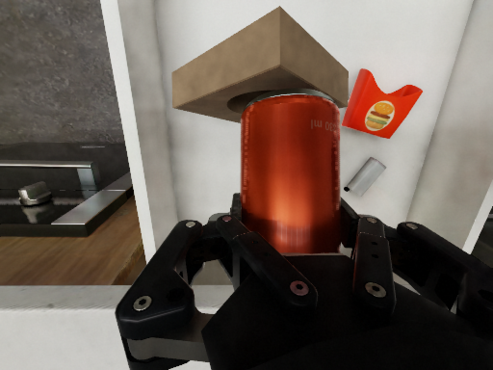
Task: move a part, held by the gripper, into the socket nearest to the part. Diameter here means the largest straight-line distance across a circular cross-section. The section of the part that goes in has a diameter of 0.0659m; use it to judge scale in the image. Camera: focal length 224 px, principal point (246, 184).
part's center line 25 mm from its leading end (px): (288, 140)
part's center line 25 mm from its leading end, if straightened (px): (288, 141)
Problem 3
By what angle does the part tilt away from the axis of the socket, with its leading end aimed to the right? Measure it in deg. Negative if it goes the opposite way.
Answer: 0
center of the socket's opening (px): (267, 105)
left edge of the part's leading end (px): (248, 106)
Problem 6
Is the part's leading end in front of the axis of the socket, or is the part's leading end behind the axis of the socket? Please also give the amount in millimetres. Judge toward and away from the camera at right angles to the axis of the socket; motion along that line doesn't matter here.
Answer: Unclear from this view: probably between 36.0 mm in front and 24.0 mm in front. A closer look or another angle would help.
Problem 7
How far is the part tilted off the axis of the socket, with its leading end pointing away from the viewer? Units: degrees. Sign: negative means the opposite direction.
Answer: 4
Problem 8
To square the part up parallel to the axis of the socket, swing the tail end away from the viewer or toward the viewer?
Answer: away
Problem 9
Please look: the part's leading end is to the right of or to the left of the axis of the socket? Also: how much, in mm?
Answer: 15.2 mm right
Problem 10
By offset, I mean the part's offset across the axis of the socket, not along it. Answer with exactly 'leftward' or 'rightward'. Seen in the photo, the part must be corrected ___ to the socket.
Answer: leftward
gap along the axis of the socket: 8.0 mm
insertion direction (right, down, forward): [-0.01, -1.00, -0.05]
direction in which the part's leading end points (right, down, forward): [0.00, -1.00, 0.03]
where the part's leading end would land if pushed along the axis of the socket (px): (288, 92)
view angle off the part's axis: 69°
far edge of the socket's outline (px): (269, 115)
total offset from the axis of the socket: 30.0 mm
